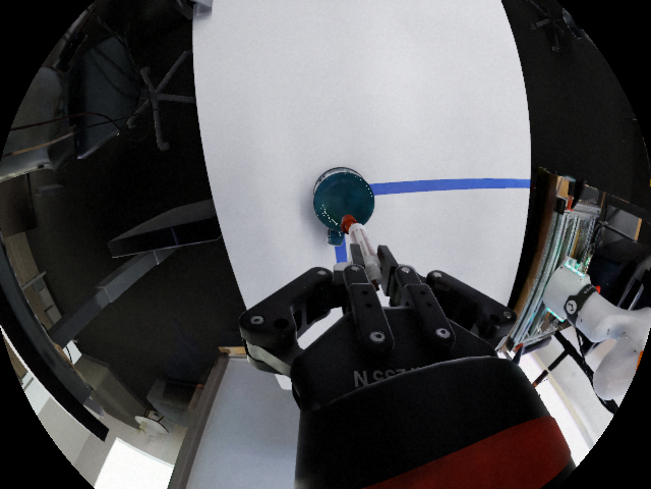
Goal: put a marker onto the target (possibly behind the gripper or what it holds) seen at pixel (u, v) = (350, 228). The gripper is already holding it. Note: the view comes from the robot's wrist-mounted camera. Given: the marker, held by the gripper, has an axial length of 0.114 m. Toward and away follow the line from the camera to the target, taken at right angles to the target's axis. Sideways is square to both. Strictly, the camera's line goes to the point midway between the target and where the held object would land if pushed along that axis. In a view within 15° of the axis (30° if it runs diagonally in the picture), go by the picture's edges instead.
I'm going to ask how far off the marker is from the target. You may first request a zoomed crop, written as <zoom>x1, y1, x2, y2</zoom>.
<zoom>300, 170, 410, 280</zoom>
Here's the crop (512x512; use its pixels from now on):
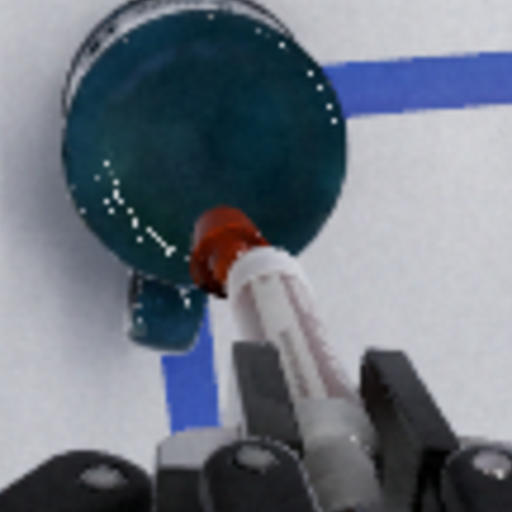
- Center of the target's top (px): [234, 270]
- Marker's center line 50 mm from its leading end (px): [295, 370]
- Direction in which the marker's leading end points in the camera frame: [0.02, -0.36, 0.93]
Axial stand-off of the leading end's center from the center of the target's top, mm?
Can't tell exactly at this size: roughly 0 to 24 mm. A closer look would help.
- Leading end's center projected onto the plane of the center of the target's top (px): [264, 282]
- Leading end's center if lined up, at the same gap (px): [235, 273]
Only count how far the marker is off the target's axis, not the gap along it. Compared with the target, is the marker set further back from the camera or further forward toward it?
Further back
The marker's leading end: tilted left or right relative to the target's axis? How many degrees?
0°
